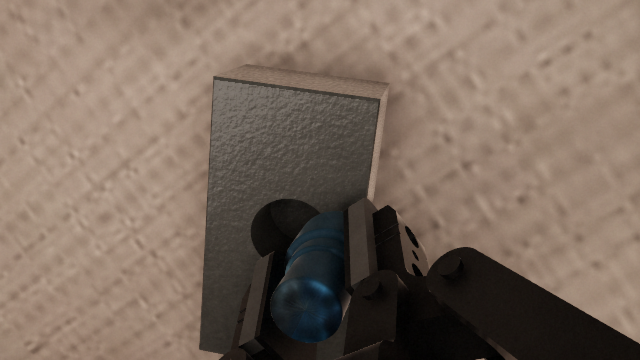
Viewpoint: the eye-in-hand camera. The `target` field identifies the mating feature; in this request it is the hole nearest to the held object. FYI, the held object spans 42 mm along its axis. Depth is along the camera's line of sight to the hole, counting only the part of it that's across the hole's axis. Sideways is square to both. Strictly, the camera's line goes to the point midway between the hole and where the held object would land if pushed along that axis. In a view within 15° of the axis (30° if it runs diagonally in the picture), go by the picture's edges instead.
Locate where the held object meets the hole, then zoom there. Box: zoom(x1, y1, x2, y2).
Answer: zoom(210, 30, 540, 360)
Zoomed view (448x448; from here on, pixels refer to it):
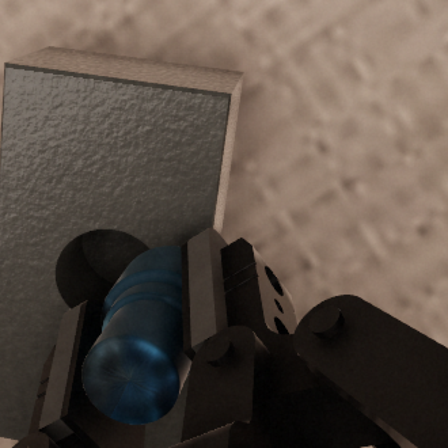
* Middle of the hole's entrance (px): (108, 278)
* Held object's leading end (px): (175, 295)
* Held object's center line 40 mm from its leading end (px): (137, 378)
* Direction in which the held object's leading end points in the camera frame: [0.19, -0.26, 0.95]
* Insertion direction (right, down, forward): [0.18, -0.28, 0.94]
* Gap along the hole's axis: 11 mm
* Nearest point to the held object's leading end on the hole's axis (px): (97, 297)
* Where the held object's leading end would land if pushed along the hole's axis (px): (182, 276)
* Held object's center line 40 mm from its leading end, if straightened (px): (140, 383)
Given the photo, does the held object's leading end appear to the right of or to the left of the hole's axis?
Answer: Right
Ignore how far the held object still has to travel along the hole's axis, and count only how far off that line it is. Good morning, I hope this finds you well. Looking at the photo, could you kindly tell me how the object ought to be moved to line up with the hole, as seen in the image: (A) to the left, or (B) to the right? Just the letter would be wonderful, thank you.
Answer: A
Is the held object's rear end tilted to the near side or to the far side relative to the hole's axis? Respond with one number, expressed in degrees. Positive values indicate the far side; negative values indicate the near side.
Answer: -1
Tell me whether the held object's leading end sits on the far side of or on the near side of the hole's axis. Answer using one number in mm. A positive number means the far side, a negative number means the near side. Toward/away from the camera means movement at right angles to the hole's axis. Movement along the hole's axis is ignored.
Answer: -9
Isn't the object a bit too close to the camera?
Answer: Yes
